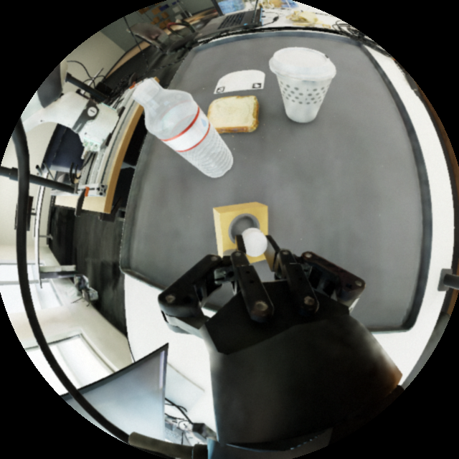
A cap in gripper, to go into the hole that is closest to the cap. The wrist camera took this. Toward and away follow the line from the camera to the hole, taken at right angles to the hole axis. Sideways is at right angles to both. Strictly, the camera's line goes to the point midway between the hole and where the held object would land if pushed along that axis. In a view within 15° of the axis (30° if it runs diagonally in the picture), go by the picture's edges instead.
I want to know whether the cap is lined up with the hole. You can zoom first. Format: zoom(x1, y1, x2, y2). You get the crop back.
zoom(200, 160, 300, 260)
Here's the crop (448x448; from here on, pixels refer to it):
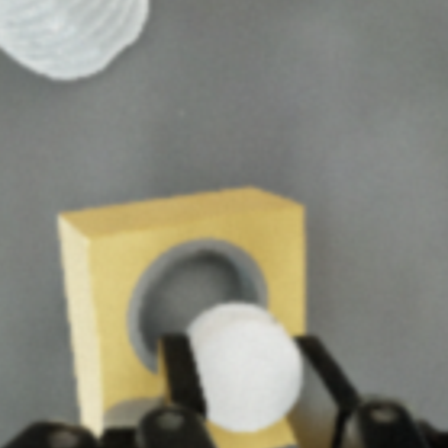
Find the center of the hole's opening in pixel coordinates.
[200, 313]
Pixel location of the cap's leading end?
[234, 358]
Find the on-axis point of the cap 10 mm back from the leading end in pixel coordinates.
[242, 370]
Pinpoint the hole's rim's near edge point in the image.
[155, 275]
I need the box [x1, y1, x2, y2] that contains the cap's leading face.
[176, 302, 290, 413]
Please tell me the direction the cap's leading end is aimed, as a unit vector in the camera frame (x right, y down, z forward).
[-0.05, -0.20, 0.98]
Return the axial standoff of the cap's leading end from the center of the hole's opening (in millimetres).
14
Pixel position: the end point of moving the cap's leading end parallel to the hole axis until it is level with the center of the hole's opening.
[210, 338]
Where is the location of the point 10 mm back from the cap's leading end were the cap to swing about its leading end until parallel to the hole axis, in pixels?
[253, 374]
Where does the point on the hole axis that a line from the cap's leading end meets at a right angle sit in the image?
[224, 332]
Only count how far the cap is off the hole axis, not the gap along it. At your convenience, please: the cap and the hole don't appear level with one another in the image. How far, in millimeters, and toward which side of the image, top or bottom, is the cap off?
Toward the bottom, 3 mm
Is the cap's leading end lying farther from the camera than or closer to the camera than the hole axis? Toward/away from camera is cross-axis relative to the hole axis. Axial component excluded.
Farther
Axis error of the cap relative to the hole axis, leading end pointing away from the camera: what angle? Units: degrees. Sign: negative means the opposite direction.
+16
